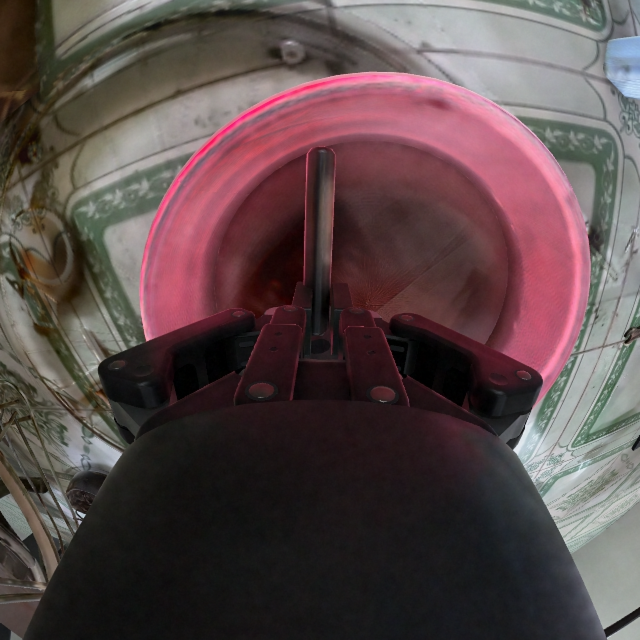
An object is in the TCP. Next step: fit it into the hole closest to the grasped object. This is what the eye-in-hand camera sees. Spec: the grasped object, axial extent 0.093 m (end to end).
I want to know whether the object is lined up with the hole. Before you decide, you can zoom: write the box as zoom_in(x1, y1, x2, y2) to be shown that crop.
zoom_in(260, 240, 400, 380)
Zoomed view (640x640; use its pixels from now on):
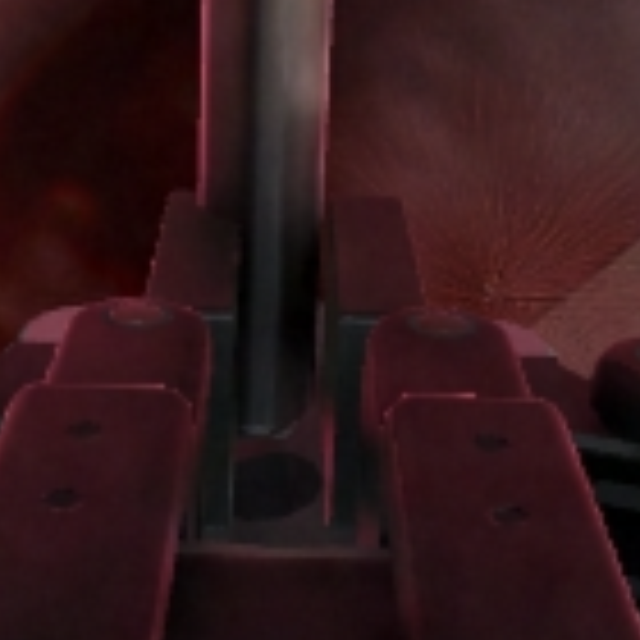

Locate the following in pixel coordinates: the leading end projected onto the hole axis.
[253, 394]

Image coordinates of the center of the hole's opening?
[265, 484]

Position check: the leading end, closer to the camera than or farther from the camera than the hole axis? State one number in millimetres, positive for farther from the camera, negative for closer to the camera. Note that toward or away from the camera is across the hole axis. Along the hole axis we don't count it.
-8

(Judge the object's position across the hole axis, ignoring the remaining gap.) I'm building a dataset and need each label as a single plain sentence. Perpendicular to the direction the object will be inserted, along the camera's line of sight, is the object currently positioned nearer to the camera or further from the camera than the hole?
It is positioned nearer to the camera.

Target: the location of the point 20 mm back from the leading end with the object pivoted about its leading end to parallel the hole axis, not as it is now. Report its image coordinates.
[232, 280]

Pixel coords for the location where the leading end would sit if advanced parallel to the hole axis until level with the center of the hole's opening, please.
[266, 526]

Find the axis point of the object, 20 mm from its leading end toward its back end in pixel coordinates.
[258, 266]

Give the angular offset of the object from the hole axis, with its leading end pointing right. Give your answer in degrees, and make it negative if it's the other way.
-9

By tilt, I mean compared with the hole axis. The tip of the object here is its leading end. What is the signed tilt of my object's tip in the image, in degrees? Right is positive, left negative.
-9°

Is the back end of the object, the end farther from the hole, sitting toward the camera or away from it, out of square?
Away from it

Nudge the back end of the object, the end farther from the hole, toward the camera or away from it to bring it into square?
Toward the camera

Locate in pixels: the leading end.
[253, 434]

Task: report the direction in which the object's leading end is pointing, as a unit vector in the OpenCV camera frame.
[-0.03, 0.92, 0.39]
